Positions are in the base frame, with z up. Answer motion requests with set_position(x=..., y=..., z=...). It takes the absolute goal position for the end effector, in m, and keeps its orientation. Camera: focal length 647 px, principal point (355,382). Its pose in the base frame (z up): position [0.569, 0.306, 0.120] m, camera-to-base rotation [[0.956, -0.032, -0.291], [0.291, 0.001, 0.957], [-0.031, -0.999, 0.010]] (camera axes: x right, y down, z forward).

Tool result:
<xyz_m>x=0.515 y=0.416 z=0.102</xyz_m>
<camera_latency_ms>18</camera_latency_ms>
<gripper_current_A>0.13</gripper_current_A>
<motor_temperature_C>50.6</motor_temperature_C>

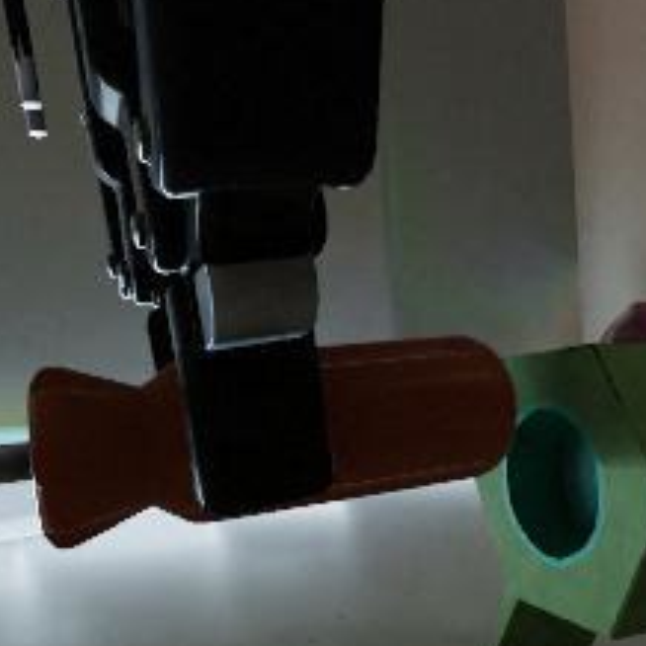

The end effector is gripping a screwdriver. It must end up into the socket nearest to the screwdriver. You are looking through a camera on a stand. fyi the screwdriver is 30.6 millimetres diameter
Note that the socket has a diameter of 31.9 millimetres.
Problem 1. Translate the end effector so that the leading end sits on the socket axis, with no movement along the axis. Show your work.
Now at x=0.515 y=0.416 z=0.102
Move by x=0.003 y=-0.004 z=-0.017
x: 0.515 + 0.003 = 0.518
y: 0.416 - 0.004 = 0.412
z: 0.102 - 0.017 = 0.085
Final answer: set_position(x=0.518, y=0.412, z=0.085)
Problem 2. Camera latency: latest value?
18 ms
